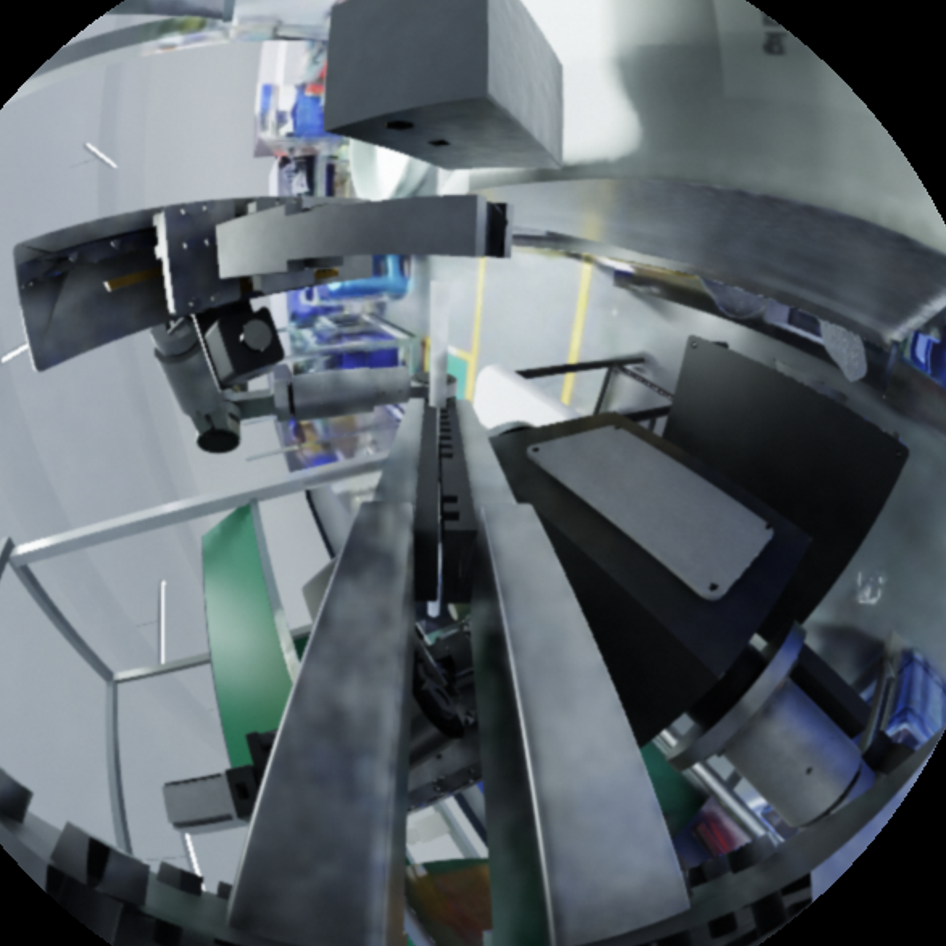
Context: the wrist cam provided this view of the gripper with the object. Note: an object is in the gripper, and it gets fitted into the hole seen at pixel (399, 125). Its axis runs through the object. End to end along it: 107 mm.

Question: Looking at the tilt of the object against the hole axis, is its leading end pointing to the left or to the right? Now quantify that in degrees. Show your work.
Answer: Leading end at [440, 281]
50 mm back along its center line: [436, 480]
If it were straight, that would be at [435, 485]
The difference has a component of 1.1 px to the right
At about 3.87 px/mm, that's 1.1 / 3.87 = 0.3 mm
Its tail end leans asin(0.3 / 50) = 0° that way
=> 0°
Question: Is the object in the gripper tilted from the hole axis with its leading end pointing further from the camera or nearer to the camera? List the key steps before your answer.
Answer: If it were straight, the object would be seen about 93° from end-on
It's seen about 96° from end-on
Its tail end leans 96 - 93 = 3° further from the camera, so its leading end points nearer to the camera
=> nearer
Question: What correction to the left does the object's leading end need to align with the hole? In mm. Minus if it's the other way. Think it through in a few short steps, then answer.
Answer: Leading end at [440, 281], hole at [399, 125]
Gap along the axis ≈ 34.8 mm
Pushed straight in, it lands at [443, 124]
Its miss has a component of 44.5 px to the right
Scale that way ≈ 5.02 px/mm
Offset = 44.5 / 5.02 = 8.9 mm
=> 8.9
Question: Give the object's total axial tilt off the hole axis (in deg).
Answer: 2°
